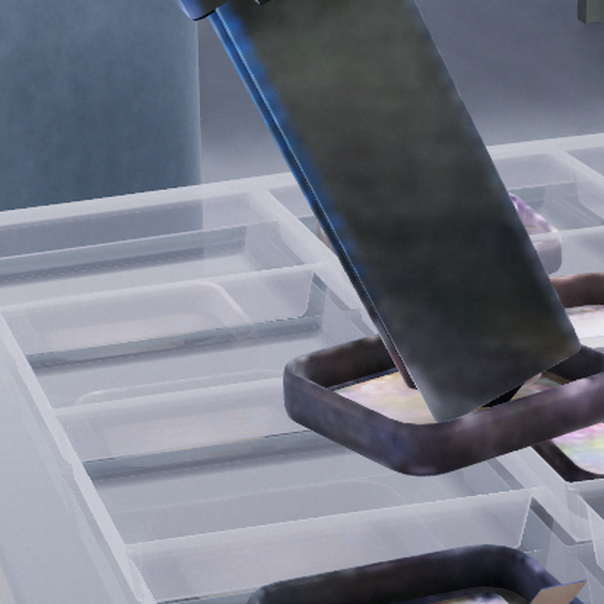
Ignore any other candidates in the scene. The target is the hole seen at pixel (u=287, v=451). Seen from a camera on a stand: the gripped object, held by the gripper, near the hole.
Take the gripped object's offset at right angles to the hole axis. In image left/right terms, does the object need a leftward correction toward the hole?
Yes
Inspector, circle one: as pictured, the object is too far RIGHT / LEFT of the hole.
Right
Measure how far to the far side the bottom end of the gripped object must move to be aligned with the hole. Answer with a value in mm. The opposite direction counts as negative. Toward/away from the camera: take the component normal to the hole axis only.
-8.8
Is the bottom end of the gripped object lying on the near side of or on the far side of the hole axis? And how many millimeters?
8.8 mm to the far side
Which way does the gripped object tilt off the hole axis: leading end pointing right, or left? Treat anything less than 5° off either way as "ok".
ok
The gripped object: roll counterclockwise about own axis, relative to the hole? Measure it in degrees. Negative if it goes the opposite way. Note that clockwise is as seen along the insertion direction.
19
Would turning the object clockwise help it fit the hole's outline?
Yes.
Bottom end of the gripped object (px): (449, 415)
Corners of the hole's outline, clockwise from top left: (58, 419), (427, 371), (538, 485), (124, 543)
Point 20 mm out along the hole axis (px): (285, 337)
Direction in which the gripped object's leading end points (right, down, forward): [0.07, 0.94, 0.33]
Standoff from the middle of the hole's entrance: 2.4 mm
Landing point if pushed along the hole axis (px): (449, 429)
